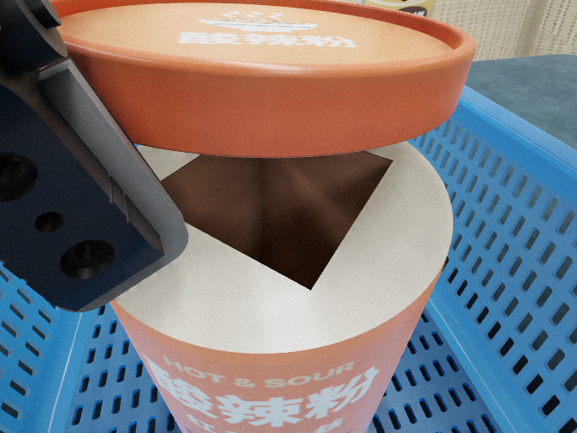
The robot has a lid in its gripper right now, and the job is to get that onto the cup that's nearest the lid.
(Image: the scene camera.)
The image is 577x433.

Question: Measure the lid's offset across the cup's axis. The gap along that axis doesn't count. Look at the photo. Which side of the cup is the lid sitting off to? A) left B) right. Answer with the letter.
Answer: A
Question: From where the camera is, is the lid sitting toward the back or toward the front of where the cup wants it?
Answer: back
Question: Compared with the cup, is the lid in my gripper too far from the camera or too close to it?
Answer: It's too far from the camera.
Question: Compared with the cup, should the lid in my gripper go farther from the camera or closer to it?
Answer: It should go closer to the camera.
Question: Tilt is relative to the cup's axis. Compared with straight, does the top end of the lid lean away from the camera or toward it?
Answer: away
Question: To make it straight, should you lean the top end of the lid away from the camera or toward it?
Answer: toward
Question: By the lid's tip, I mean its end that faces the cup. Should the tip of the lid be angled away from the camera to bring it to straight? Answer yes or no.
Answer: yes
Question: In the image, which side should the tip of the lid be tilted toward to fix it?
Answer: Right
